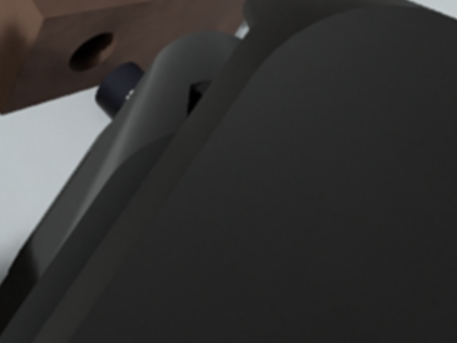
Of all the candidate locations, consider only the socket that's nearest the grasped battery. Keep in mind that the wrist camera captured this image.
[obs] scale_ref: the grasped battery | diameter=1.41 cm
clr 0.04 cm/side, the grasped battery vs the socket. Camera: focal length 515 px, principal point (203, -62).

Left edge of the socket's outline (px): (70, 69)
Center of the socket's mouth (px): (93, 52)
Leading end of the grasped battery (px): (115, 82)
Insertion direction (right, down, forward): [-0.61, -0.61, 0.51]
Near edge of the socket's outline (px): (86, 41)
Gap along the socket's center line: 10.8 mm
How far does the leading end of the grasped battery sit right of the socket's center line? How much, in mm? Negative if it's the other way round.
0.3
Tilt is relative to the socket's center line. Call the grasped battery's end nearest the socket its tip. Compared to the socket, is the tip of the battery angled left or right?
Left.
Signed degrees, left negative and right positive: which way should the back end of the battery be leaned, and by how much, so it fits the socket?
-9°
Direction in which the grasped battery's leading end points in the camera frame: [-0.71, -0.51, 0.48]
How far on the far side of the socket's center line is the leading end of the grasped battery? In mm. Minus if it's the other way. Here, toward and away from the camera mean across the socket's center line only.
0.4
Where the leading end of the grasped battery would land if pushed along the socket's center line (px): (95, 52)
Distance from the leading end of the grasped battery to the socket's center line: 0.5 mm
